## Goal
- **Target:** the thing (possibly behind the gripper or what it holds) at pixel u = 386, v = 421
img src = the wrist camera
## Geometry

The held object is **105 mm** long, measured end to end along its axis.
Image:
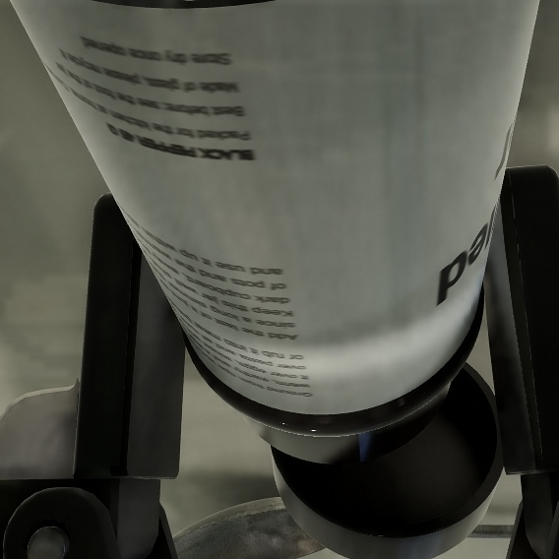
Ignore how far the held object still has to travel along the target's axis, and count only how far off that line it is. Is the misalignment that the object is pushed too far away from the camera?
Yes

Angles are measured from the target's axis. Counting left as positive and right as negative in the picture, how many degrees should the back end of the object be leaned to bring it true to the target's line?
-3.6°

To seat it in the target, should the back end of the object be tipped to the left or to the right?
right

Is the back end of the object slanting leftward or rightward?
It slants leftward.

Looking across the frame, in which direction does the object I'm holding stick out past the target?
To the left.

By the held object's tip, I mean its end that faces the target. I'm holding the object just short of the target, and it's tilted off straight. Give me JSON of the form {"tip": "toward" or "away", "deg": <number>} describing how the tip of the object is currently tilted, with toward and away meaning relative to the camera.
{"tip": "away", "deg": 10.3}

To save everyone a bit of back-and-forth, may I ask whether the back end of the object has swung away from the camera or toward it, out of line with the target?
Toward
